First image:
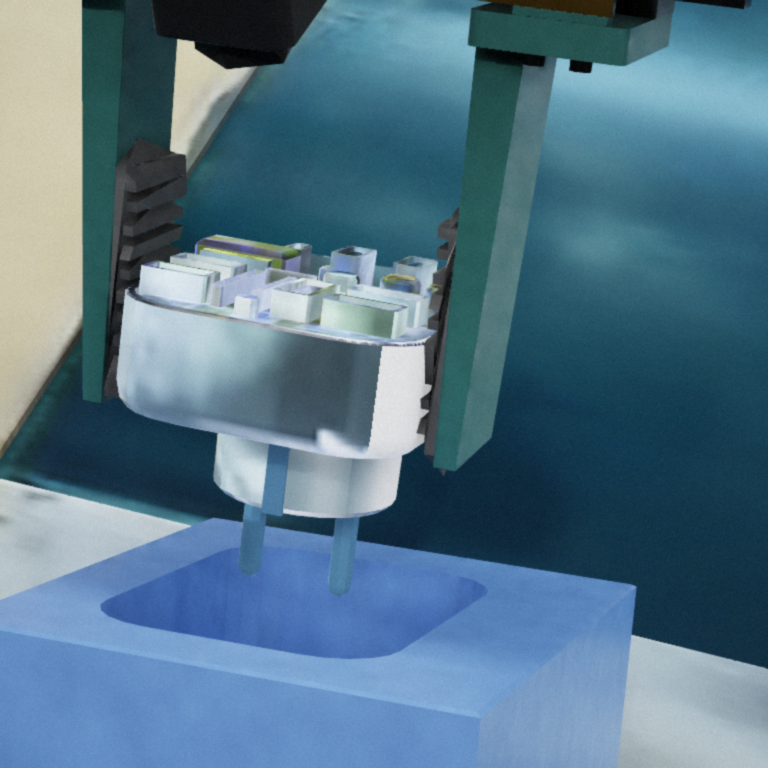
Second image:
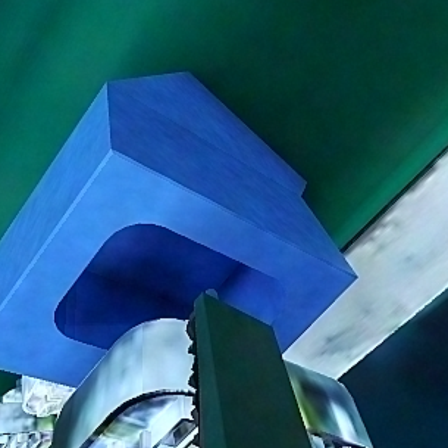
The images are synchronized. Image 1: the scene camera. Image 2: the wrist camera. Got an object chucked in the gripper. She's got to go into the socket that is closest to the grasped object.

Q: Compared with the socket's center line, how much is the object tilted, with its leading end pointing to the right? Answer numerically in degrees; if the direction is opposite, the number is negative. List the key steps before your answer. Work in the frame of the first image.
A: Leading end at [292, 584]
50 mm back along its center line: [322, 338]
If it were straight, that would be at [314, 334]
The difference has a component of 8.6 px to the right
At about 5.17 px/mm, that's 8.6 / 5.17 = 1.7 mm
Its tail end leans asin(1.7 / 50) = 2° that way, so its leading end points to the left
=> -2
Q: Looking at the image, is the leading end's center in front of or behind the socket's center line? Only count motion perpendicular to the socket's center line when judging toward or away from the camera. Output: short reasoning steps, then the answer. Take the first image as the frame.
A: The first image: leading end at [292, 584], socket at [303, 597]
The second image: leading end at [195, 307], socket at [178, 309]
Let g be the gap along the axis, d the offset away from the first image's camera, and s the offset to the right in the first image
s ≈ -2.3 mm
In the first image it looks 2.2 mm out along the axis: 0.97 g + 0.23 d = 2.2
In the second image it looks 6.6 mm across the axis (right is positive): 0.91 d - 0.41 s = 6.6
Solving: g = 0.8 mm, d = 6.2 mm
=> behind
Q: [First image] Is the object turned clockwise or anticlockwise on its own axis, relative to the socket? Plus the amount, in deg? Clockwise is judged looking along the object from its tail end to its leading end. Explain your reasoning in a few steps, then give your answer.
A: Across its leading end, its midline runs from [239, 573] to [346, 596]
Matched to the socket, that would run from [240, 572] to [345, 597]
So it's rolled about 2° anticlockwise
=> anticlockwise, 2°
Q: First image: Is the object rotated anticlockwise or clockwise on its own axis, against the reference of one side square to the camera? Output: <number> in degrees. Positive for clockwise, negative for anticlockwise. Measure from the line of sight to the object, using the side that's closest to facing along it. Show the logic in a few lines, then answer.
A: Across its leading end, its midline runs from [239, 573] to [346, 596]
Square to the camera, that would run from [235, 577] to [349, 591]
So it's rolled about 18° clockwise
=> 18
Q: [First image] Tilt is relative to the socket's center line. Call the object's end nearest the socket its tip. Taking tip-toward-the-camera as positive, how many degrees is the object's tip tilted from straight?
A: -5 degrees
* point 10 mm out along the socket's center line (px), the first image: [307, 546]
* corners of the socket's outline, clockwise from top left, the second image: [128, 210], [302, 290], [215, 382], [38, 329]
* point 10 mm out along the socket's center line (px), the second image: [182, 330]
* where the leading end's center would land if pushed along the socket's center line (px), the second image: [195, 305]
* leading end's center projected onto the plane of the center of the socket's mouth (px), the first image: [292, 588]
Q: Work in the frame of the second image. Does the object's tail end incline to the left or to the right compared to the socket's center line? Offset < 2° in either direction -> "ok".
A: left
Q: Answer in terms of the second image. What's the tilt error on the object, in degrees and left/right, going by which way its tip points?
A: 5° right
